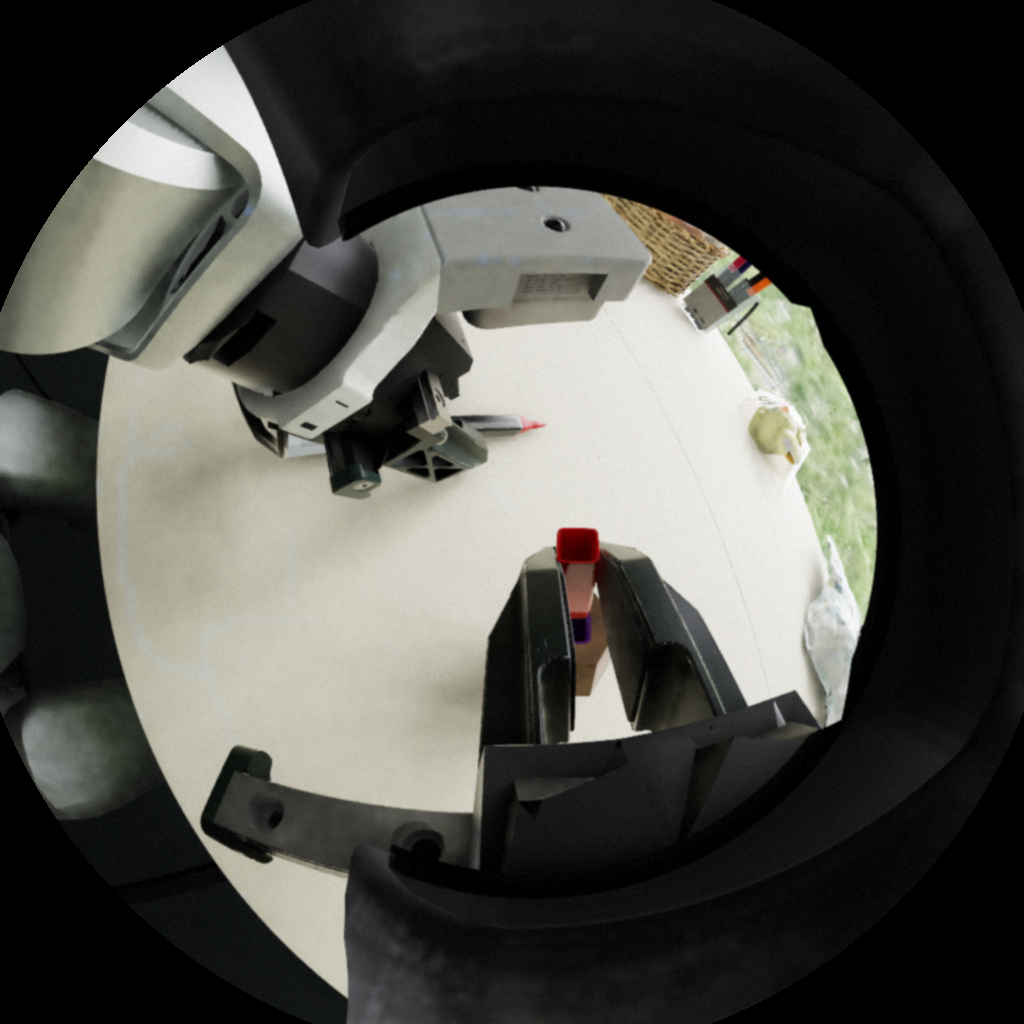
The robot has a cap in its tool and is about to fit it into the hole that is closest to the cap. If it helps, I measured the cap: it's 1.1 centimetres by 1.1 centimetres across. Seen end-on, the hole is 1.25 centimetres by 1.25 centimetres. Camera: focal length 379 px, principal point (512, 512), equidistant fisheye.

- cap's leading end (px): (572, 605)
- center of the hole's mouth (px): (571, 626)
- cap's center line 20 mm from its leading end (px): (575, 575)
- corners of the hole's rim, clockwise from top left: (554, 612), (587, 611), (588, 641), (553, 641)
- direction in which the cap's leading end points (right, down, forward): [0.10, 0.64, 0.76]
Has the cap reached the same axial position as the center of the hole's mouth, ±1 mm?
no
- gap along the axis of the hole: 18.0 mm
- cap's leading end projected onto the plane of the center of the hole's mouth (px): (571, 630)
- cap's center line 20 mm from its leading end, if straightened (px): (573, 569)
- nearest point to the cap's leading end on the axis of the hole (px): (572, 600)
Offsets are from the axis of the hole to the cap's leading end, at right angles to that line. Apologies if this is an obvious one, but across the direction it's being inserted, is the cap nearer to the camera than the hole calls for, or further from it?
nearer
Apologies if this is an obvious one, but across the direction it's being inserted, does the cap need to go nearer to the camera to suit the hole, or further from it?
further
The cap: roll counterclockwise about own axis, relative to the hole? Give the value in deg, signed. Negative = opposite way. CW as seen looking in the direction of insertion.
-1
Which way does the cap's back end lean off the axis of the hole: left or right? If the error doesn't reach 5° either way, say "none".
none
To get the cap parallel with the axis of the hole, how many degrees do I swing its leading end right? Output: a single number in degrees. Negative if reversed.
+1
